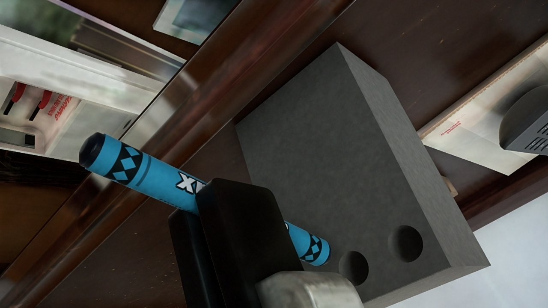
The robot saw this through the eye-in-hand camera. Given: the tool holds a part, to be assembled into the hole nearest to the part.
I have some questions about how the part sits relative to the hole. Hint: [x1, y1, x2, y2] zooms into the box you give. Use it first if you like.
[280, 190, 380, 290]
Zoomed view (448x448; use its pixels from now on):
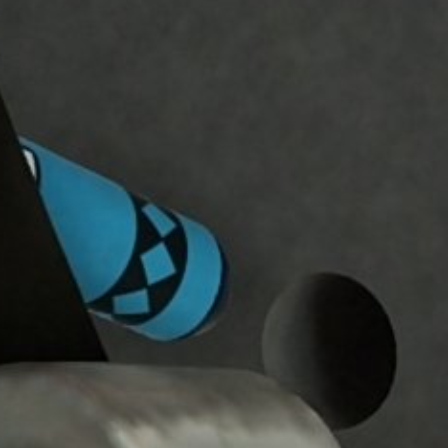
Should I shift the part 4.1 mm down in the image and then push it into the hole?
No. Swing the part's rear end 16° down in the image and 8° toward the camera, pivoting on its leading end. Then make that move, and push it straight in.
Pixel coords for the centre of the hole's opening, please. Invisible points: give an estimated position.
(327, 350)
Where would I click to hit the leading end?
(202, 292)
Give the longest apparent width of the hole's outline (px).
159 px
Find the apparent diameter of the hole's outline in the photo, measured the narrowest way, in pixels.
134 px
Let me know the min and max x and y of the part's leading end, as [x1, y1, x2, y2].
[163, 242, 243, 344]
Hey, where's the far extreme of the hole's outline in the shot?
(261, 349)
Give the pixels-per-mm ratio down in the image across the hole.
13.7
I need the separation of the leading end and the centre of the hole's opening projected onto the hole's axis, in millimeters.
17.8 mm
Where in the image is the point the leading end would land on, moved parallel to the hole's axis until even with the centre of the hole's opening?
(330, 295)
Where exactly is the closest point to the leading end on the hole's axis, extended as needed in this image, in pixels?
(199, 353)
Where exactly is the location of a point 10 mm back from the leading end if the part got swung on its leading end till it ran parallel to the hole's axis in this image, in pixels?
(118, 291)
